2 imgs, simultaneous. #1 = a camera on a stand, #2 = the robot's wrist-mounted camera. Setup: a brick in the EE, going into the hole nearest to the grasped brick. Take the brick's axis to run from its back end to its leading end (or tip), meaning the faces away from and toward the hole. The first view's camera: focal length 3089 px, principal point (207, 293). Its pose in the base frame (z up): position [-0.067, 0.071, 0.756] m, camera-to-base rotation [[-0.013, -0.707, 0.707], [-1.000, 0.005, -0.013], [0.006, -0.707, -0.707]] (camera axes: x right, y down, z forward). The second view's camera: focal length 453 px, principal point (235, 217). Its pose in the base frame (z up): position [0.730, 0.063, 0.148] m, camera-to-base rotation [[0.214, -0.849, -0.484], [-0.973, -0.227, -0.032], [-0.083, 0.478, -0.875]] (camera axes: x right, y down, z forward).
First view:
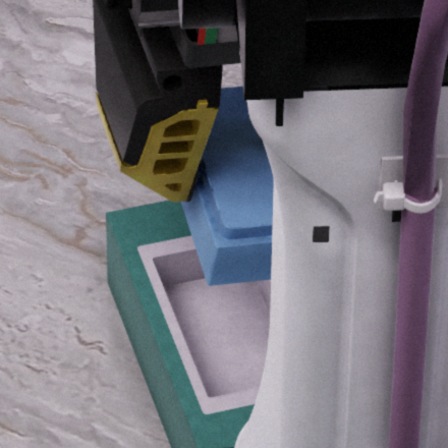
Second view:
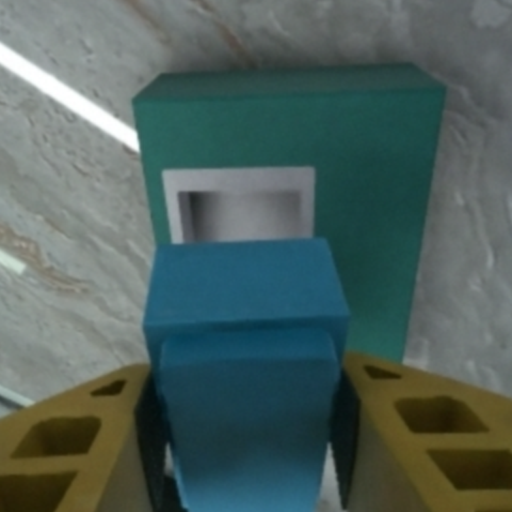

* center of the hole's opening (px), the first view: (230, 315)
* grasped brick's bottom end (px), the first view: (230, 205)
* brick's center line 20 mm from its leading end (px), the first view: (240, 164)
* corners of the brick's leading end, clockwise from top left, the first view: (160, 136), (252, 128), (303, 276), (207, 286)
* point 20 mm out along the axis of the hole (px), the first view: (230, 272)
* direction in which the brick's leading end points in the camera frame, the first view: [-0.14, 0.63, 0.76]
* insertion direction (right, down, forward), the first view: [-0.01, 0.71, 0.71]
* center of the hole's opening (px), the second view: (244, 287)
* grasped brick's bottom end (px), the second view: (244, 350)
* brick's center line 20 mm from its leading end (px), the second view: (249, 437)
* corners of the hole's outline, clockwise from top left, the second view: (176, 191), (301, 189), (299, 365), (199, 363)
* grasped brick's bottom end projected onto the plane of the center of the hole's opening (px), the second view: (252, 256)
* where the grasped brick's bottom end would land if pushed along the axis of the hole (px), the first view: (229, 290)
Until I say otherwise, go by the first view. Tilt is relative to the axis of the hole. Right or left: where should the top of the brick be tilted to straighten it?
left
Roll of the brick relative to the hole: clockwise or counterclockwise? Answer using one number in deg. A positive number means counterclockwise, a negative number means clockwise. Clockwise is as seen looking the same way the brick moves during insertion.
-2
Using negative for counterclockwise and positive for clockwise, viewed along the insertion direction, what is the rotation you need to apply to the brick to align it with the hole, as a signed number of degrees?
-2°
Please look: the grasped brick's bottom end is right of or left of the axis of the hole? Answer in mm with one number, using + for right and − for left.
-0.4
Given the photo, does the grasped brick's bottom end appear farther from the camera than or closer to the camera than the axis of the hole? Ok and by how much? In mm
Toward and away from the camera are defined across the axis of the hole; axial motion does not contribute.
farther, 11.9 mm
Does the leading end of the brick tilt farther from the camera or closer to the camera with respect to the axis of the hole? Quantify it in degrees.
farther, 5 degrees
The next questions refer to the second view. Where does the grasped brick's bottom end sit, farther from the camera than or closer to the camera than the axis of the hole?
closer
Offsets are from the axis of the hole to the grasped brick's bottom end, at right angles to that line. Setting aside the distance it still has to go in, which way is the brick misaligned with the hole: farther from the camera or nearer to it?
Nearer
